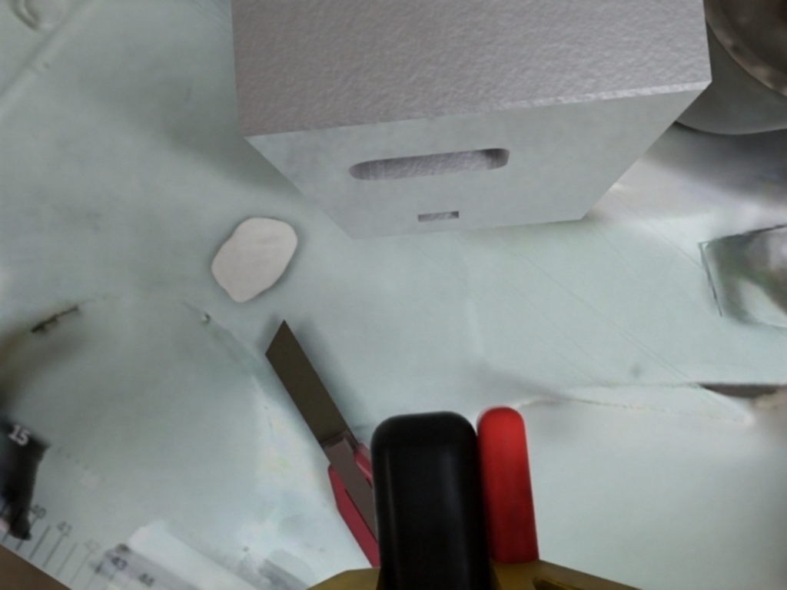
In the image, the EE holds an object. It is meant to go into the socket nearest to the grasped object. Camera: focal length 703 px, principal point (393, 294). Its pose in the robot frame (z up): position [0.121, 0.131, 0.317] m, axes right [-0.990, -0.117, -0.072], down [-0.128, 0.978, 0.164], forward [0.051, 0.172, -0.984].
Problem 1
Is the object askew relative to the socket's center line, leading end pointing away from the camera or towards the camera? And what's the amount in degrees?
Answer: away, 2.3°
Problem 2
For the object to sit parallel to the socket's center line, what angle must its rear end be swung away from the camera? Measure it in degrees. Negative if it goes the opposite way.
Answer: 2.3
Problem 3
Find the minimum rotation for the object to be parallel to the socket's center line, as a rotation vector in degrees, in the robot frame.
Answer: [-2, 0, -1]
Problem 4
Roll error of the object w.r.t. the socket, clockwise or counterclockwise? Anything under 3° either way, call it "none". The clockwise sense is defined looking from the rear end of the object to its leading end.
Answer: none
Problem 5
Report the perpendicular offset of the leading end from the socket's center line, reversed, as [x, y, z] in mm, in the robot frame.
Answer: [-0.1, -0.8, 3.0]
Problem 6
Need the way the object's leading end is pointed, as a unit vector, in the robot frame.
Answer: [0.22, -0.94, -0.27]
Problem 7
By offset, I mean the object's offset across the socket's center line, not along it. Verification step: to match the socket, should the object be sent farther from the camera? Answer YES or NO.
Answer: NO
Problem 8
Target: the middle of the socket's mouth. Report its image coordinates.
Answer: (428, 165)
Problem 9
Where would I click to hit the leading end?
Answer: (446, 410)
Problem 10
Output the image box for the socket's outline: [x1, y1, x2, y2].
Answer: [348, 148, 509, 180]
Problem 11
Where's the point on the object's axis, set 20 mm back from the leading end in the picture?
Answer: (461, 569)
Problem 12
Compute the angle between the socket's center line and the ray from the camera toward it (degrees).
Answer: 75.5°
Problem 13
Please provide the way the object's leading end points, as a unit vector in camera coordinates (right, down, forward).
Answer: [-0.09, -0.99, 0.12]
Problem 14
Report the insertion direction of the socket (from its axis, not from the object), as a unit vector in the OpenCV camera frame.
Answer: [-0.07, -0.99, 0.08]
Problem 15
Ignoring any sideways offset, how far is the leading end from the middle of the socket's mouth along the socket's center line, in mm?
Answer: 31.7 mm
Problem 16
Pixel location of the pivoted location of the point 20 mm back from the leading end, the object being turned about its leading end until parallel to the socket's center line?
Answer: (458, 567)
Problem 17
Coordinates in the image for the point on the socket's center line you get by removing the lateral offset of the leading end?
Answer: (448, 412)
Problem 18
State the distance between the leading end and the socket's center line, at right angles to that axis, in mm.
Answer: 3.1 mm
